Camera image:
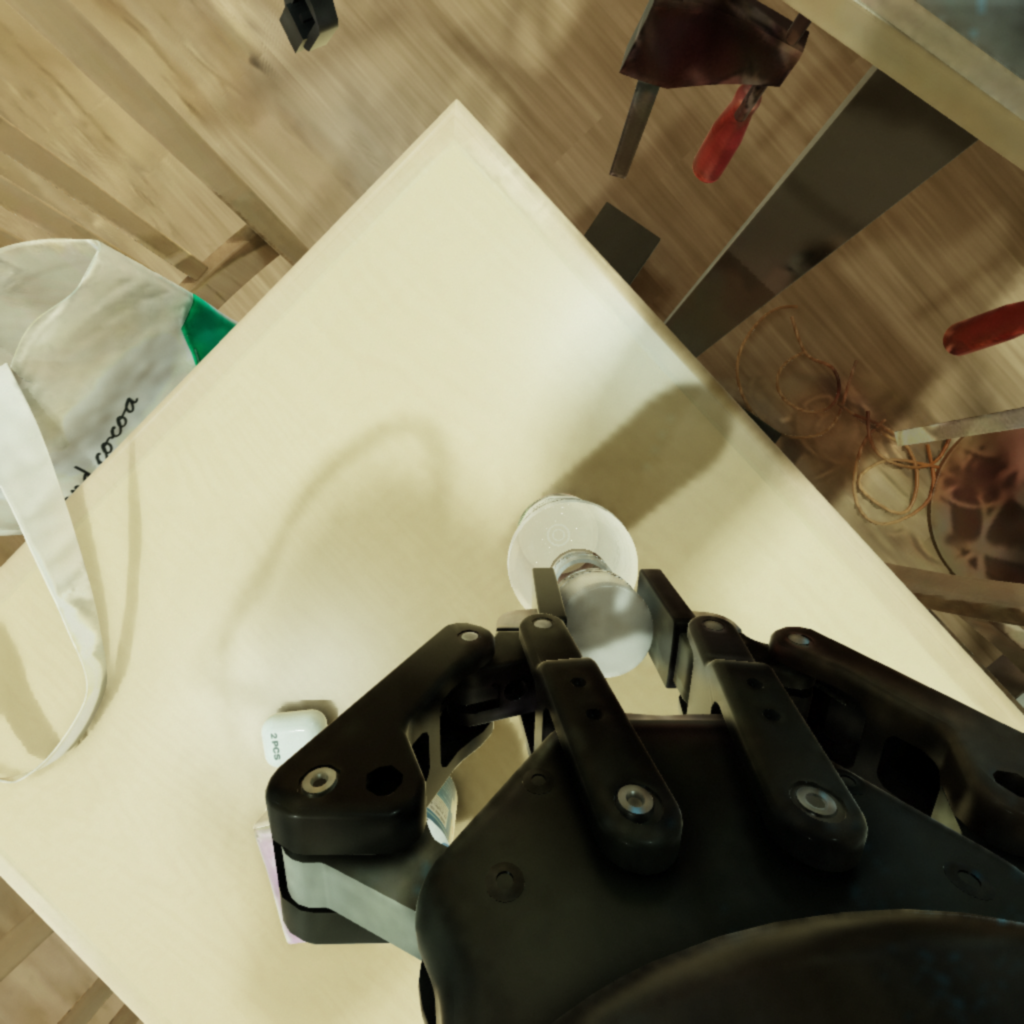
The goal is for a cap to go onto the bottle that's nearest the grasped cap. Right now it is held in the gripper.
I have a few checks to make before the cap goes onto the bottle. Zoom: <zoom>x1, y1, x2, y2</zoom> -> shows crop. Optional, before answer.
<zoom>470, 530, 640, 700</zoom>
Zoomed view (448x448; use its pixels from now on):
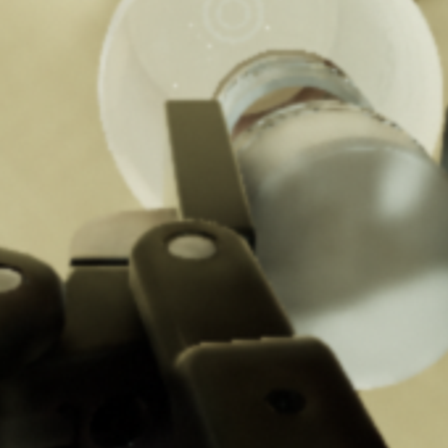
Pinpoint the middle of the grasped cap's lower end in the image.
(323, 221)
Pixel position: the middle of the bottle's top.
(299, 158)
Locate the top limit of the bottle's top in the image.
(300, 73)
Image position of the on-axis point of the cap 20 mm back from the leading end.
(353, 258)
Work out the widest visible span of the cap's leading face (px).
243 px
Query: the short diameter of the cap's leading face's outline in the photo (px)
240 px
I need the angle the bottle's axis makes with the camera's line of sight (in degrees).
14°
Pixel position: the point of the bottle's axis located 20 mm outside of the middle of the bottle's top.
(314, 191)
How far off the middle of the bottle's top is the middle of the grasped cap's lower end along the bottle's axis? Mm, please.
Hard to tell from nearly end-on: roughly 14 to 35 mm. A look from the side would help.
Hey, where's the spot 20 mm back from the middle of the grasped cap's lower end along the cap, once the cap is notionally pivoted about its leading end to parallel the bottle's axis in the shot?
(343, 267)
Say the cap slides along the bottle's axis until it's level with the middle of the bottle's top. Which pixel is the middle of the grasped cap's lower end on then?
(306, 183)
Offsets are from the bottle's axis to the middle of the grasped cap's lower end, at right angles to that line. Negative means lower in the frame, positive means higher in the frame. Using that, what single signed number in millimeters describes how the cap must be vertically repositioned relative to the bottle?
+3.9 mm
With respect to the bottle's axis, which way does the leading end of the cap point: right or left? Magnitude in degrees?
left, 3°
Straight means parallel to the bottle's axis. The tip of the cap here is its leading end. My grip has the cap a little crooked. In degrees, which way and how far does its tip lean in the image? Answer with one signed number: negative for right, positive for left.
3°
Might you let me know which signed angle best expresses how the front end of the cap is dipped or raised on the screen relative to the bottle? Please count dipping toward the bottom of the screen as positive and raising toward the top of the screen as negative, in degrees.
+3°
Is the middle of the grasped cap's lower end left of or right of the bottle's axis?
right
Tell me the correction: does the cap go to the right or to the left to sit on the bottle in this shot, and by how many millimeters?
To the left, 1.1 millimeters
